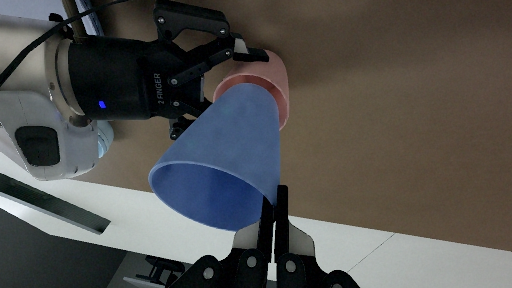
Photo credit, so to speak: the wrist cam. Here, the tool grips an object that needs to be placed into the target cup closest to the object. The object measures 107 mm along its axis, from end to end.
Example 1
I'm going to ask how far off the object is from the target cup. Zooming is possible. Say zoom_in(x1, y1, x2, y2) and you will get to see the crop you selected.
zoom_in(120, 30, 350, 260)
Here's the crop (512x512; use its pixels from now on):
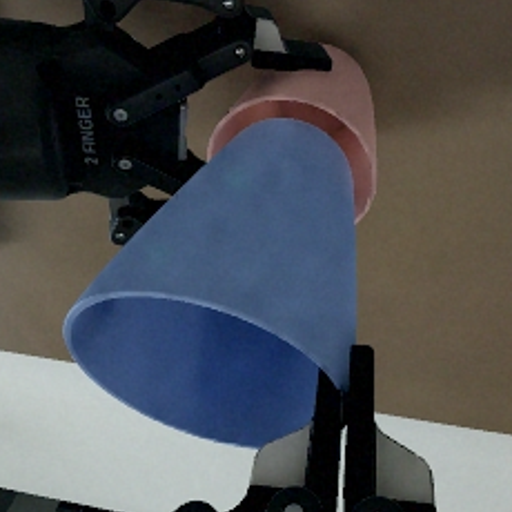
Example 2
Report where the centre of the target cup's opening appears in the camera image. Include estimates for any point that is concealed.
(290, 178)
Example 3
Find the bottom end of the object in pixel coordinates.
(290, 173)
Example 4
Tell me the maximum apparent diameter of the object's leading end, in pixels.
123 px
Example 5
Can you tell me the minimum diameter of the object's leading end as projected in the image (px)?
99 px
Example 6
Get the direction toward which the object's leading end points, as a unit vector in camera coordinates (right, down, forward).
[0.21, -0.70, 0.69]
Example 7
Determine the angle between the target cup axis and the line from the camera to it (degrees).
36°
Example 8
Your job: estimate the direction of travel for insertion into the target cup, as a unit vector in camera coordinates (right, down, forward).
[0.17, -0.68, 0.71]
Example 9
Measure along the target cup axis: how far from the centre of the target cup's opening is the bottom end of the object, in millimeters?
2.1 mm
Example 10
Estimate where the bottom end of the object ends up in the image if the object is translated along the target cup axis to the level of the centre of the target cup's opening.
(291, 170)
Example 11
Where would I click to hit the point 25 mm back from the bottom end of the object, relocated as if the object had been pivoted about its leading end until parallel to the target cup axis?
(278, 206)
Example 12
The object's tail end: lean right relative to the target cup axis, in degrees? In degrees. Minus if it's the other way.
-2
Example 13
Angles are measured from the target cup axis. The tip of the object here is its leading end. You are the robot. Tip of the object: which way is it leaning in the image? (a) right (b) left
a
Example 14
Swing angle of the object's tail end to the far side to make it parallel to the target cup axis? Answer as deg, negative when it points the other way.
-2
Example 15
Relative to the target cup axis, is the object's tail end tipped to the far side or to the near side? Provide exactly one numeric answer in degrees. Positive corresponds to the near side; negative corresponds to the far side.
-2
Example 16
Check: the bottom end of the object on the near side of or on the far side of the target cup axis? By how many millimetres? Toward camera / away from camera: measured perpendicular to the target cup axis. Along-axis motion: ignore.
near side, 4.6 mm
